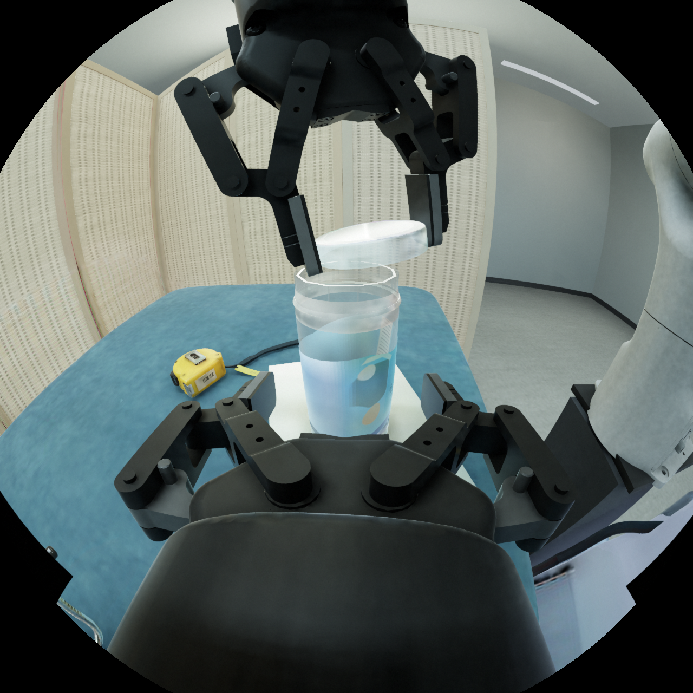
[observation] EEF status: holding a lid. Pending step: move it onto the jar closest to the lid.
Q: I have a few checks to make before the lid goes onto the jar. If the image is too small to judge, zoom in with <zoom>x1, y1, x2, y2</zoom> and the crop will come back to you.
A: <zoom>260, 120, 530, 390</zoom>
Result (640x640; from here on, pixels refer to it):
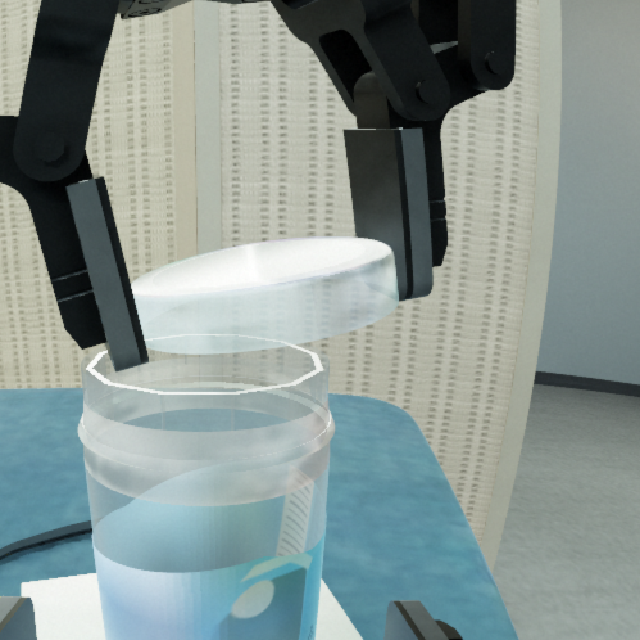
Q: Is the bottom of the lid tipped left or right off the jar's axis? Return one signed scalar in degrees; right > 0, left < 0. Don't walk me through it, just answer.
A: 10
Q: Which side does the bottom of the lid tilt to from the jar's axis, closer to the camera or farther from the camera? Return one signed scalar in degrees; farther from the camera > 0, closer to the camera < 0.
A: 3
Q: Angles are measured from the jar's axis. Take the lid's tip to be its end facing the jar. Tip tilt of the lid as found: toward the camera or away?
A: As found, the tip is tilted 3° away from the camera.
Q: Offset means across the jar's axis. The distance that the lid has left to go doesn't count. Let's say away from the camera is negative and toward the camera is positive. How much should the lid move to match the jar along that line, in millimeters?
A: +4.7 mm
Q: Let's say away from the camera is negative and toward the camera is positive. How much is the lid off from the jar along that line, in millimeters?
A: -4.7 mm
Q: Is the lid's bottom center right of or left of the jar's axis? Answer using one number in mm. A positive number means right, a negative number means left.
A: 13.2
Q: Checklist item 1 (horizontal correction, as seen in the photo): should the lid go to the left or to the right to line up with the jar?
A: Left
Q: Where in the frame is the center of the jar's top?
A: (203, 358)
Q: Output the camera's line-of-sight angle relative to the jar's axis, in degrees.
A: 75°
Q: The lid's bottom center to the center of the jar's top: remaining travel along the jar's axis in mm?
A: 9.7 mm
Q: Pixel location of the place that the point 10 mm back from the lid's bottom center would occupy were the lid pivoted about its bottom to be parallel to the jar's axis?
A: (267, 263)
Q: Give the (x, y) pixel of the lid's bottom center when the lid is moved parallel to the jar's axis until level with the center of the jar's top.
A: (266, 353)
